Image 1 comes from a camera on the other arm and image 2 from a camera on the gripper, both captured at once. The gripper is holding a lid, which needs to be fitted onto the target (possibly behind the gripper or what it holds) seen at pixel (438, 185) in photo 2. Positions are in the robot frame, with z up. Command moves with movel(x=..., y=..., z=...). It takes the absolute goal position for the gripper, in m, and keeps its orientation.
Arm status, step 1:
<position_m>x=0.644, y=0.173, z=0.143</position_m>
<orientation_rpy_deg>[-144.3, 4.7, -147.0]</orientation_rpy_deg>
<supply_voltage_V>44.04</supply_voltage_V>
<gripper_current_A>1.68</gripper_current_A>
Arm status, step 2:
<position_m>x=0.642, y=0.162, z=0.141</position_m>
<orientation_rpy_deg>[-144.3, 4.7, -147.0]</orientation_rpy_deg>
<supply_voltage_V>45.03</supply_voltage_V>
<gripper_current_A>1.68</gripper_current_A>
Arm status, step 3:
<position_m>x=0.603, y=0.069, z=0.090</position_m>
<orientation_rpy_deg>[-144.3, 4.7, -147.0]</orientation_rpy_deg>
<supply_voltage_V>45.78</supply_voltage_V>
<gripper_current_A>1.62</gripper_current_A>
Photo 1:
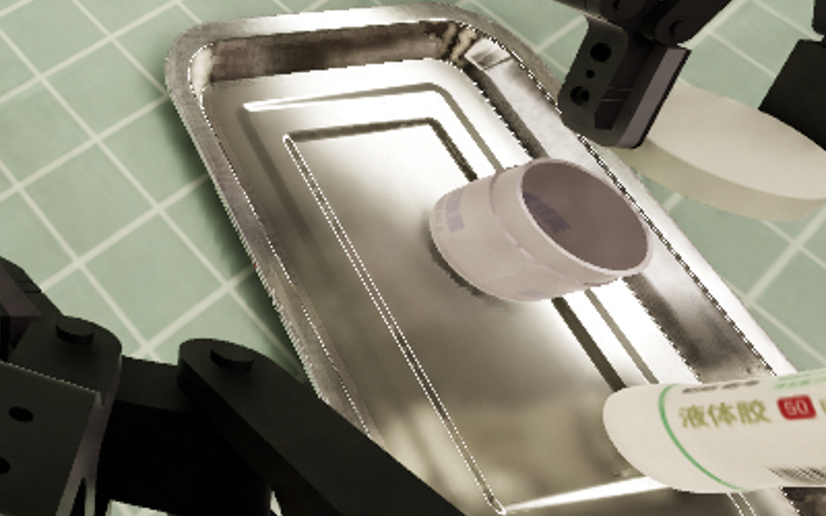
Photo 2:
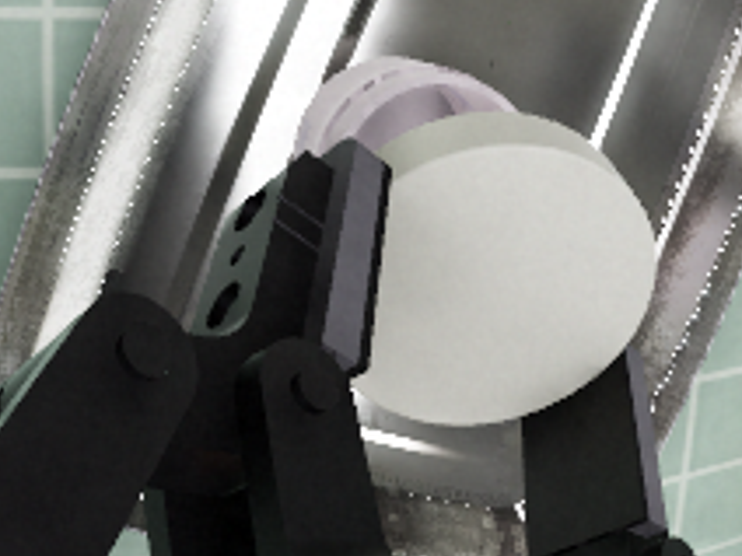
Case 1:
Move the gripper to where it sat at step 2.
movel(x=0.642, y=0.162, z=0.141)
